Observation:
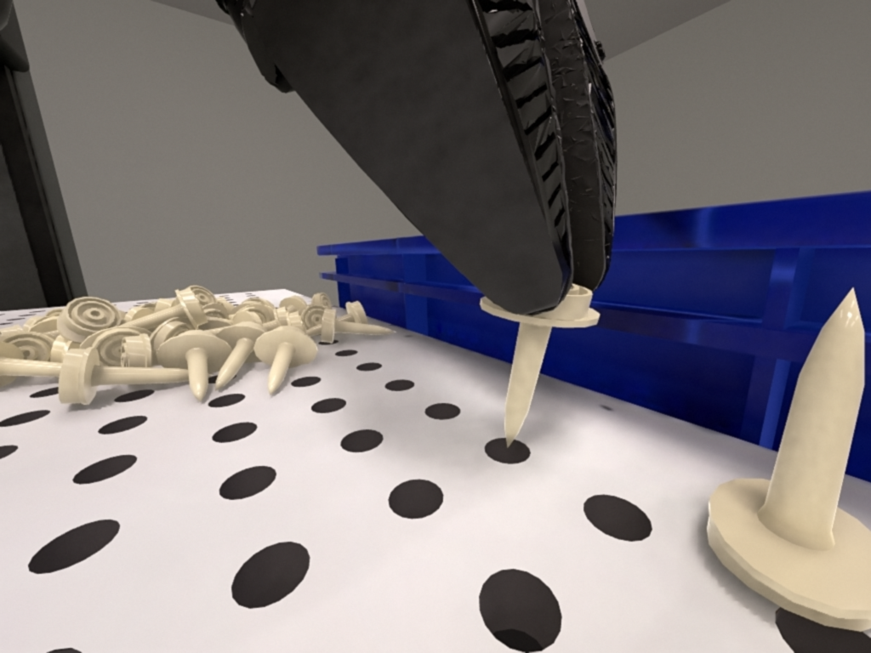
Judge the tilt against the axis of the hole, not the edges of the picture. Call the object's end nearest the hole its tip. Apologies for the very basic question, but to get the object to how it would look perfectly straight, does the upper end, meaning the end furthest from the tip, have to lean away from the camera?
Yes
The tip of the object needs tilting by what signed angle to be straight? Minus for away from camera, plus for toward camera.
+5°
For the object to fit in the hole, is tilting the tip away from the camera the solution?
No
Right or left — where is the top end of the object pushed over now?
It is pushed over to the right.
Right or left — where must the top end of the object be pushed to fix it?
It must be pushed to the left.
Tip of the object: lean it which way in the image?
Right
